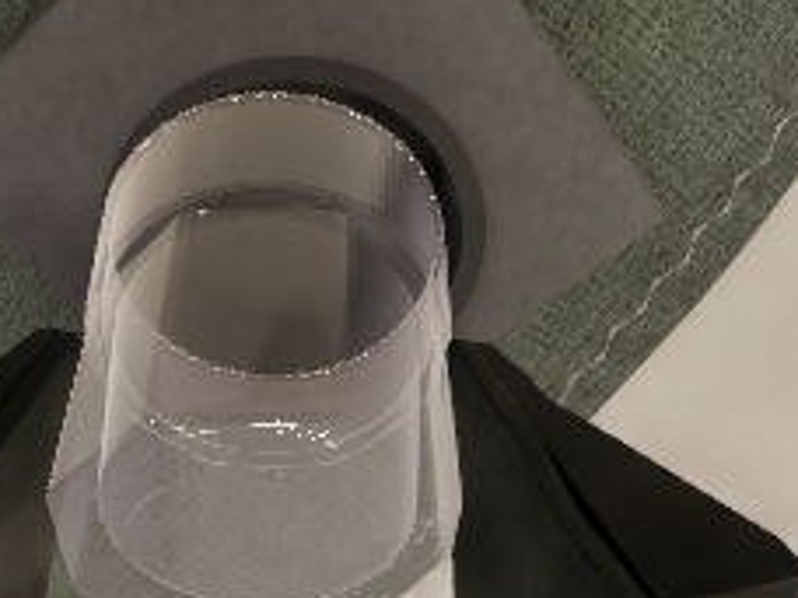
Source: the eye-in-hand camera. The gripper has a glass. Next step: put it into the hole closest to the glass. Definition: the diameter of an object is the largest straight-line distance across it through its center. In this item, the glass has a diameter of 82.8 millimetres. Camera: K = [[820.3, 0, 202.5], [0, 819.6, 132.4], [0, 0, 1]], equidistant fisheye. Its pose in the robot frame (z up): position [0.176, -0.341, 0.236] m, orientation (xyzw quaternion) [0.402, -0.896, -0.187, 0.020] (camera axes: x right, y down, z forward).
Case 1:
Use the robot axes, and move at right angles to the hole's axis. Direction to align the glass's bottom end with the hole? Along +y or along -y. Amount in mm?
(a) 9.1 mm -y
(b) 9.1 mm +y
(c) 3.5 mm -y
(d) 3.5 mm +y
c
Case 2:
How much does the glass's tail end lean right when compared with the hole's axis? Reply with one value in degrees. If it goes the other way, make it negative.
1
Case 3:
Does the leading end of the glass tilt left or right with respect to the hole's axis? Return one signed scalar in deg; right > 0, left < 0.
-1
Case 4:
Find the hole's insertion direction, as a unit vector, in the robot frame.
[0.00, 0.00, -1.00]
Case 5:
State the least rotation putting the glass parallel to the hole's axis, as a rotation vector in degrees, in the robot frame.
[2, 3, 0]
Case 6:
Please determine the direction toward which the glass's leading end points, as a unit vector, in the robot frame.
[0.06, -0.03, -1.00]
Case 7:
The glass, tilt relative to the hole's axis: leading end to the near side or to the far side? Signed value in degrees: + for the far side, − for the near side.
-4
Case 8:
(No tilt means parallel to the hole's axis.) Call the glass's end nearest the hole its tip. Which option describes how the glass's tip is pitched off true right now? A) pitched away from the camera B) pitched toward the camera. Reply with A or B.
B
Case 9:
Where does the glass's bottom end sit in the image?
x=272, y=251
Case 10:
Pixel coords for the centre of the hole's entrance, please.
x=292, y=246
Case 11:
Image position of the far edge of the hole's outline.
x=282, y=381
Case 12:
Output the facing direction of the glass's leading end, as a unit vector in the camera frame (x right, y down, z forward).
[0.10, -0.41, 0.91]
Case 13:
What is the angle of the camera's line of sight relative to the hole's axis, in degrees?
28°
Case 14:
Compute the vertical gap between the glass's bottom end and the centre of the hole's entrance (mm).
3.4 mm
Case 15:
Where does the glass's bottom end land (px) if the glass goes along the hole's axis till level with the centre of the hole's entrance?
x=272, y=244
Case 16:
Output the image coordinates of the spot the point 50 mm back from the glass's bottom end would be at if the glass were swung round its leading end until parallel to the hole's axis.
x=261, y=377
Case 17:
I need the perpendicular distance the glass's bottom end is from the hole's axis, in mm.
4.9 mm
